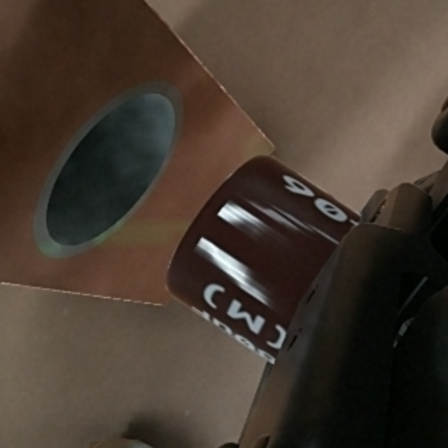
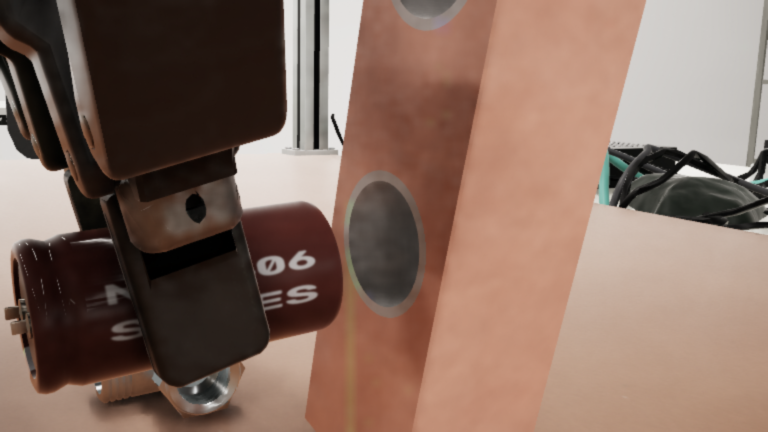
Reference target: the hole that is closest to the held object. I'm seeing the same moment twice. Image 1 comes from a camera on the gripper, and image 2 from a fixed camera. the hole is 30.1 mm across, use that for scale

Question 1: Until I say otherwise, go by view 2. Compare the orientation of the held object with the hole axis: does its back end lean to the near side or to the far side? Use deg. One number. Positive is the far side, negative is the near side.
3
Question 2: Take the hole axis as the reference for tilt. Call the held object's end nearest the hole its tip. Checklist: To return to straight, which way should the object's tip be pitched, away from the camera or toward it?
The tip should be pitched 3° away from the camera.
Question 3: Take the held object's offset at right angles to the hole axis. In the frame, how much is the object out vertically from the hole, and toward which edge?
2.9 mm, toward the bottom edge
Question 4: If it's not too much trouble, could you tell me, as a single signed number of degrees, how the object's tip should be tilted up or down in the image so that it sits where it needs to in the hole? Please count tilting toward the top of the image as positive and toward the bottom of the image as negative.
-4°
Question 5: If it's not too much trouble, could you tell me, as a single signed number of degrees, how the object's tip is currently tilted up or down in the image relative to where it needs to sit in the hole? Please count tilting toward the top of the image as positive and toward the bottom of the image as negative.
+4°
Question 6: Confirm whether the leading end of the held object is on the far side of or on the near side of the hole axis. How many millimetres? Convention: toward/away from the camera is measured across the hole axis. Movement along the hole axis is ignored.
0.9 mm to the near side
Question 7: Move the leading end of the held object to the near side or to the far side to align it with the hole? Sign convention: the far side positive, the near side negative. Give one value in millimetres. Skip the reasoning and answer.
0.9
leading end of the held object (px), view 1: (217, 220)
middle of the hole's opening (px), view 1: (115, 170)
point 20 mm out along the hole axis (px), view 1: (211, 232)
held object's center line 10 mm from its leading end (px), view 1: (265, 253)
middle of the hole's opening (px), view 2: (381, 244)
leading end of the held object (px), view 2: (314, 264)
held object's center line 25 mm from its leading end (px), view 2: (206, 284)
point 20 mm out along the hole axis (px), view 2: (307, 251)
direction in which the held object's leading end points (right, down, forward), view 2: [0.85, -0.14, 0.51]
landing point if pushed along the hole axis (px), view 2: (385, 256)
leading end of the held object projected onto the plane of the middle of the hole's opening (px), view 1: (127, 163)
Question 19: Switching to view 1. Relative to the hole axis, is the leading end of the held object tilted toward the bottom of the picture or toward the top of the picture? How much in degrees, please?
1 degree up
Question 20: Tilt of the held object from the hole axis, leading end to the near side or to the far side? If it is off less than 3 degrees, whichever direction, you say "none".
near side
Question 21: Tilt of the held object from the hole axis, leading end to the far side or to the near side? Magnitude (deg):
5 degrees to the near side
